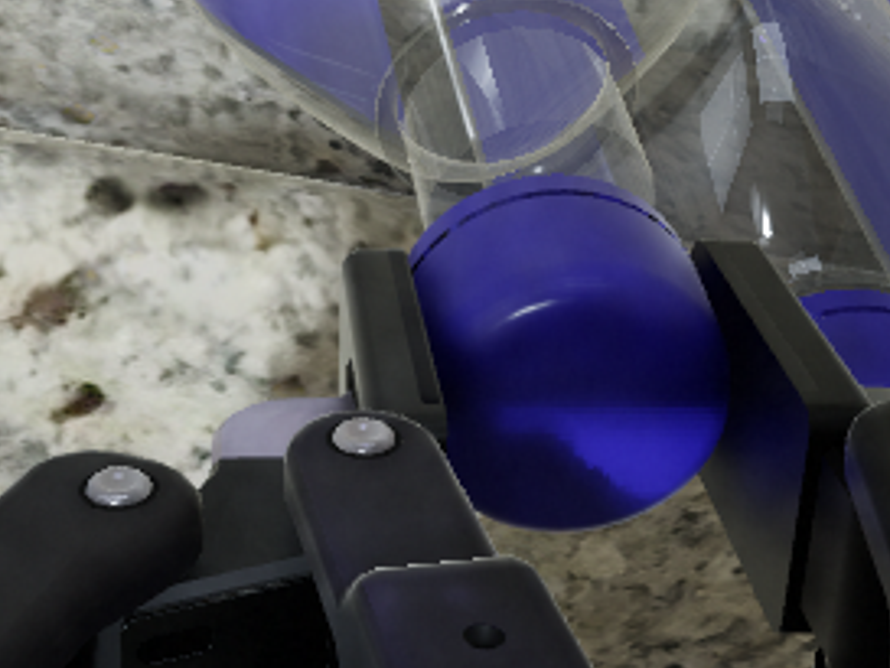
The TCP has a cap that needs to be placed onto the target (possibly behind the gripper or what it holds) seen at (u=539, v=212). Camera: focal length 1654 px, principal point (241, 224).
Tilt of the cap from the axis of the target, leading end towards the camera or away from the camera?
away
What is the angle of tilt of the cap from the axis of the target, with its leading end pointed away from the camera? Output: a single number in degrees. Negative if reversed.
+12
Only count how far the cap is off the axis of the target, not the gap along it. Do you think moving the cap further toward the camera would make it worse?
Yes
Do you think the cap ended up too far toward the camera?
Yes
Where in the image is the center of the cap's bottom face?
(541, 305)
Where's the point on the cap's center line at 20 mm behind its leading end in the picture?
(577, 422)
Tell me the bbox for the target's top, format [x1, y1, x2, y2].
[424, 120, 655, 295]
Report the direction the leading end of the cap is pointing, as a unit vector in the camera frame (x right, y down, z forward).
[-0.01, -0.50, 0.87]
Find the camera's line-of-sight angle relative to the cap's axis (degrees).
34°
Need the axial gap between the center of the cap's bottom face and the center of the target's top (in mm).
17.0 mm
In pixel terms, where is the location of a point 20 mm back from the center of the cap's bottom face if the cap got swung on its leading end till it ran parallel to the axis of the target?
(585, 453)
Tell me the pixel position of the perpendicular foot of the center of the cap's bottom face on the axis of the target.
(572, 318)
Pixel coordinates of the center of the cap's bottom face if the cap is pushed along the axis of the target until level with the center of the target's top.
(509, 199)
